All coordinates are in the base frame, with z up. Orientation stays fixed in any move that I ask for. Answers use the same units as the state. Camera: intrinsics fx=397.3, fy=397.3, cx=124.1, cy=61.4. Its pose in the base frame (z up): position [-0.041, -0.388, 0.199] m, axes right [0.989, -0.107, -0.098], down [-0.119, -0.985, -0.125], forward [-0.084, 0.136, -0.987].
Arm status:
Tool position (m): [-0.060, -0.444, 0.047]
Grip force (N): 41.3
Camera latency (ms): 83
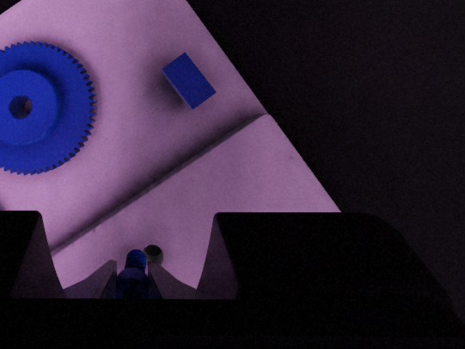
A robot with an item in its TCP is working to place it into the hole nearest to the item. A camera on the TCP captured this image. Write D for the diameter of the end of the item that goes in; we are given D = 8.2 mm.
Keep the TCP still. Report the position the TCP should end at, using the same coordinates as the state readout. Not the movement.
[-0.060, -0.444, 0.047]
